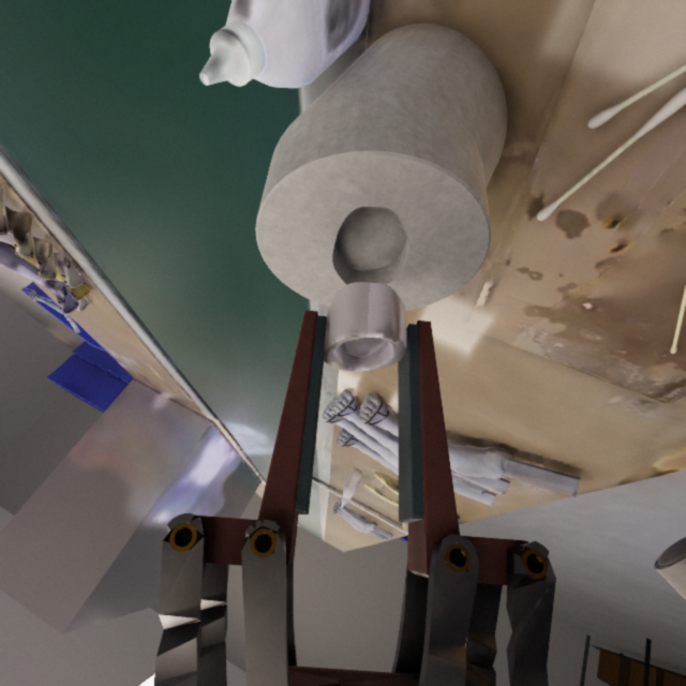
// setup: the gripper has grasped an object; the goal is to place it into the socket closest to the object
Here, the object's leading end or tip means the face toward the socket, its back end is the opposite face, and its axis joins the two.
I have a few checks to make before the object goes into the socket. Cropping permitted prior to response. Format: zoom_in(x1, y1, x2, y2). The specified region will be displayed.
zoom_in(250, 120, 540, 410)
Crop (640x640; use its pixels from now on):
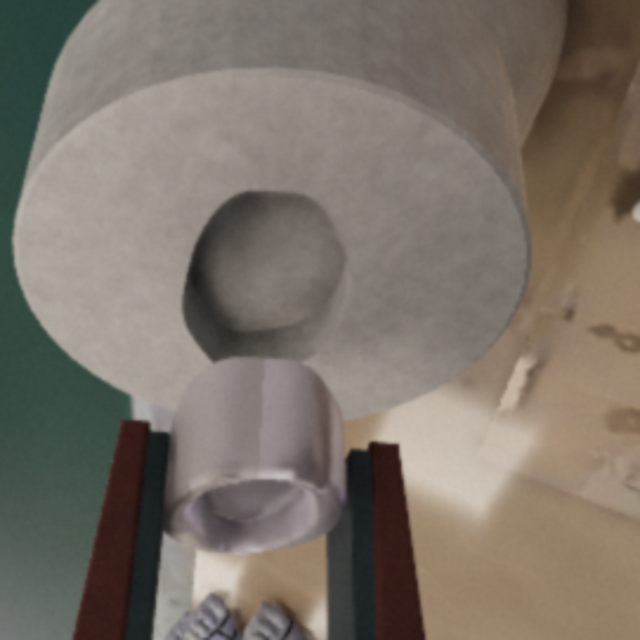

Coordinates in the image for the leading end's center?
(255, 431)

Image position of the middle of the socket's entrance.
(264, 297)

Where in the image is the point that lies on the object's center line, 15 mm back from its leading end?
(250, 518)

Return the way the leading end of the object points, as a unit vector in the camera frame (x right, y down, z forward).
[0.07, -0.93, 0.36]

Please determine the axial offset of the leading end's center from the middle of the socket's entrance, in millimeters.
28.1 mm

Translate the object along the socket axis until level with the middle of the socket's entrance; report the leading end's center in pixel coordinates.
(264, 296)

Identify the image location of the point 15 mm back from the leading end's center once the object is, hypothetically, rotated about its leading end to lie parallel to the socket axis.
(249, 514)

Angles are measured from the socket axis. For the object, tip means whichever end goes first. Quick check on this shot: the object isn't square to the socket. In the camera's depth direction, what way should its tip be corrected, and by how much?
Away from the camera, 6°

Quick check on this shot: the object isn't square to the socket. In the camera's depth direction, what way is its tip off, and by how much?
Toward the camera, 6°

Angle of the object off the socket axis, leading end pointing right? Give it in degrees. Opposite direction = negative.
-1
